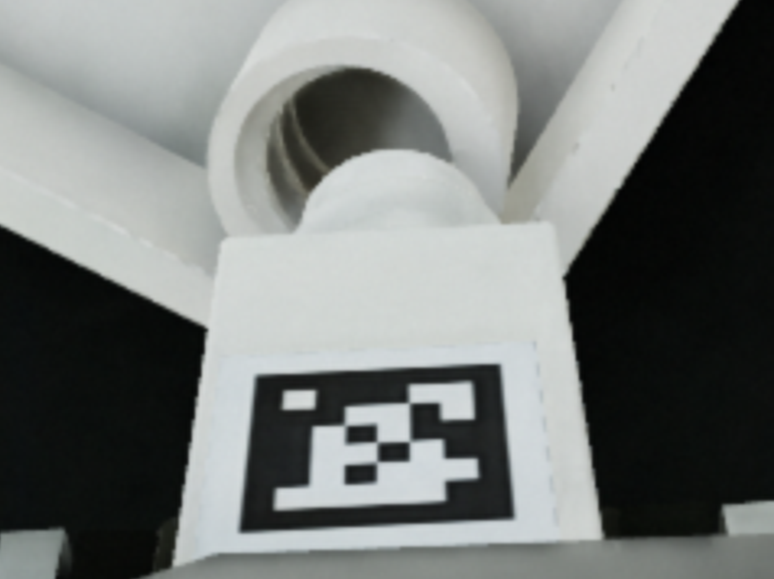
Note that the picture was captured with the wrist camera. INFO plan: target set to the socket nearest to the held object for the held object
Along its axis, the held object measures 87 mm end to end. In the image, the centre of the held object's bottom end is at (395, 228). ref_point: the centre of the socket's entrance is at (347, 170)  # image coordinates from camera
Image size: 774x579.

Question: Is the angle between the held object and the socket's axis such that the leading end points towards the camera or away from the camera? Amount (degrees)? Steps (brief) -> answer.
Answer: Leading end at (395, 228)
50 mm back along its center line: (398, 531)
If it were straight, that would be at (329, 479)
The difference has a component of 33.9 px away from the camera
At about 10.18 px/mm, that's 33.9 / 10.18 = 3.3 mm
Its back end leans asin(3.3 / 50) = 4° that way, so its leading end points towards the camera
Final answer: 4° towards
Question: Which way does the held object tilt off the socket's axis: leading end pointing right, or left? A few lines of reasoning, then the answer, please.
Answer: Leading end at (395, 228)
50 mm back along its center line: (398, 531)
If it were straight, that would be at (329, 479)
The difference has a component of 82.9 px right
At about 12.14 px/mm, that's 82.9 / 12.14 = 6.8 mm
Its back end leans asin(6.8 / 50) = 8° that way, so its leading end points left
Final answer: Left
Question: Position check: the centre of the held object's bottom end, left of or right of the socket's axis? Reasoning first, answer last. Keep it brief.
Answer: Leading end at (395, 228), socket at (347, 170)
Gap along the axis ≈ 4.4 mm
Pushed straight in, it lands at (400, 211)
Its miss has a component of 62.6 px right
Scale that way ≈ 9.33 px/mm
Offset = 62.6 / 9.33 = 6.7 mm
Final answer: Right
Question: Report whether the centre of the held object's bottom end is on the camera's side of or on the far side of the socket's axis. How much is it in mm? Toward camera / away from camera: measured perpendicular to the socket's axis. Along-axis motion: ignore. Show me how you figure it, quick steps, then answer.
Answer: Leading end at (395, 228), socket at (347, 170)
Gap along the axis ≈ 4.4 mm
Pushed straight in, it lands at (400, 211)
Its miss has a component of 24.1 px away from the camera
Scale that way ≈ 8.51 px/mm
Offset = 24.1 / 8.51 = 2.8 mm
Final answer: 2.8 mm to the far side
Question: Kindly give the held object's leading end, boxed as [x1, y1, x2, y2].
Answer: [300, 144, 490, 308]
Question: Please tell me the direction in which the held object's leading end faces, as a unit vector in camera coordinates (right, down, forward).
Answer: [-0.04, -0.55, 0.83]
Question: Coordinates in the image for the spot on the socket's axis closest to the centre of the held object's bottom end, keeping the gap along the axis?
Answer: (341, 186)
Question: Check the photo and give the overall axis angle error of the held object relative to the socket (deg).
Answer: 9
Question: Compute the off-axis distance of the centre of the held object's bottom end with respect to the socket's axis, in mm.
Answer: 7.3
